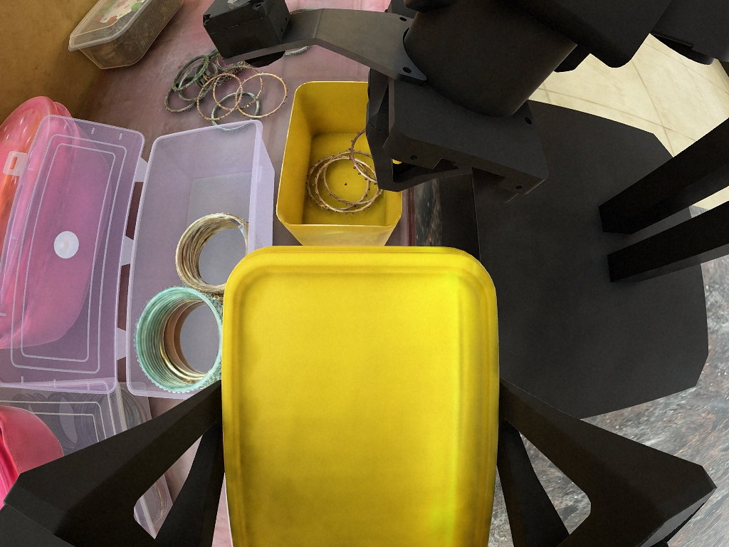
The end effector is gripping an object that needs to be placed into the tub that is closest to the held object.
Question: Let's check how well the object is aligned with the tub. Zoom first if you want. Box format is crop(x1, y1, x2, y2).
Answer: crop(200, 0, 590, 390)
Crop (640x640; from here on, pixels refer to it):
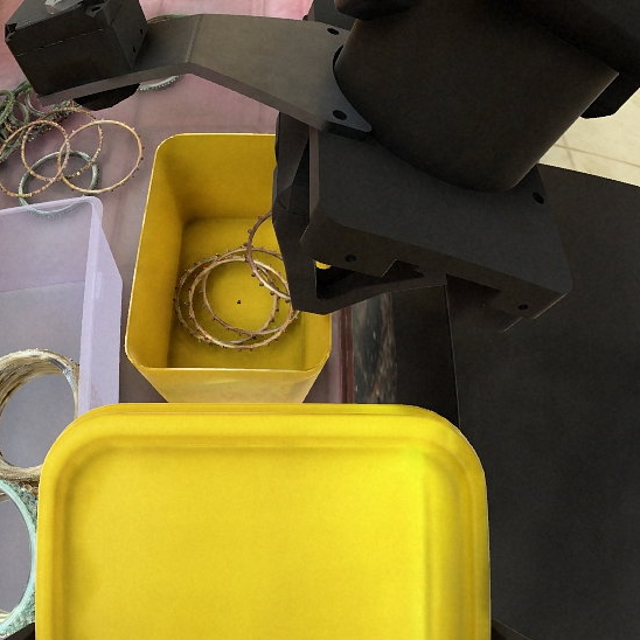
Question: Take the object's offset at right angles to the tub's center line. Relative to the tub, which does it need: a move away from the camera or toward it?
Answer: away
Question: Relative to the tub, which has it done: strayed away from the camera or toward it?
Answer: toward
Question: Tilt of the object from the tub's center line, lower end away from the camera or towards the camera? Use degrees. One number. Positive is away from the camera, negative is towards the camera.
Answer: -5
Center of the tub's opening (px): (234, 237)
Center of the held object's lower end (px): (312, 252)
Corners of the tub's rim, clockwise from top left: (160, 136), (324, 139), (328, 373), (125, 368)
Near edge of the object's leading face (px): (312, 310)
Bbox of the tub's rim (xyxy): [125, 136, 328, 373]
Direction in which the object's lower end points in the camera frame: [-0.07, 0.29, 0.95]
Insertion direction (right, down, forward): [-0.02, 0.20, 0.98]
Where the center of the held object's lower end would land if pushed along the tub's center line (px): (311, 257)
